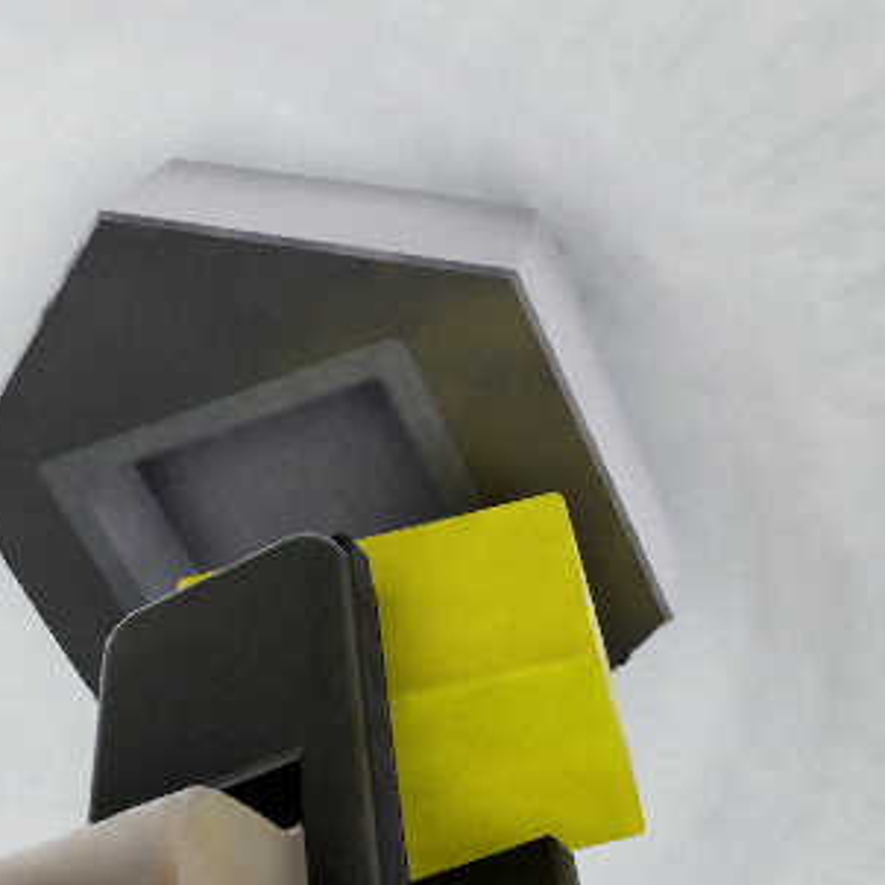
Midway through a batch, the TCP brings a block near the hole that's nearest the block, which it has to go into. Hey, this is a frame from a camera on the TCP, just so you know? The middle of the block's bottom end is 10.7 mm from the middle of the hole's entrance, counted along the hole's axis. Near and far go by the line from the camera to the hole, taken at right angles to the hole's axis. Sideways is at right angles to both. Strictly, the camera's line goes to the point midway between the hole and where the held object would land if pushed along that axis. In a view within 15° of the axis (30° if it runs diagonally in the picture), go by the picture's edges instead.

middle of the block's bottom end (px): (407, 635)
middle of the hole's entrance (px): (285, 555)
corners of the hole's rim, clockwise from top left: (73, 479), (378, 373), (510, 628), (211, 699)
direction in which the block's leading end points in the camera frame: [-0.06, -0.52, 0.85]
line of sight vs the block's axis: 49°
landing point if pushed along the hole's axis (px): (430, 567)
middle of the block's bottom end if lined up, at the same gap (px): (251, 620)
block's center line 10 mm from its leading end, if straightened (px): (381, 710)
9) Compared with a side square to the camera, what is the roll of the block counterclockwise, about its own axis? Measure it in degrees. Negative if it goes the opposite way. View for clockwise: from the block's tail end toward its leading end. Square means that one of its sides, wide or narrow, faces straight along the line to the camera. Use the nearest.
13
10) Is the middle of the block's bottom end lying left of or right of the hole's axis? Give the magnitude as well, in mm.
13.0 mm right
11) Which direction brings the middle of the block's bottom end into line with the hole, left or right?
left
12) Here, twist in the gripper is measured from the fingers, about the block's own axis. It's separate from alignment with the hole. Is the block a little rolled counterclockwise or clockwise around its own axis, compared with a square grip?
clockwise
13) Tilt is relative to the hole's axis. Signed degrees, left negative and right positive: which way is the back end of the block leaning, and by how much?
+18°
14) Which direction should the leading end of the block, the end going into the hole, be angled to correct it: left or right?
right
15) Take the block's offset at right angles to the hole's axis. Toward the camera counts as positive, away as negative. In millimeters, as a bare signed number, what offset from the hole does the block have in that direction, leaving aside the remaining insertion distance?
5.7
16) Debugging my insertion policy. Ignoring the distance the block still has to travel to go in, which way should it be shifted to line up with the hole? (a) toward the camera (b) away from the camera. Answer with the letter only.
b
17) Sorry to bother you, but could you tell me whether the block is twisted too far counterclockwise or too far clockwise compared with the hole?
Clockwise
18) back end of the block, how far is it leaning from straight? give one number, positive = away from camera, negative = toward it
+6°
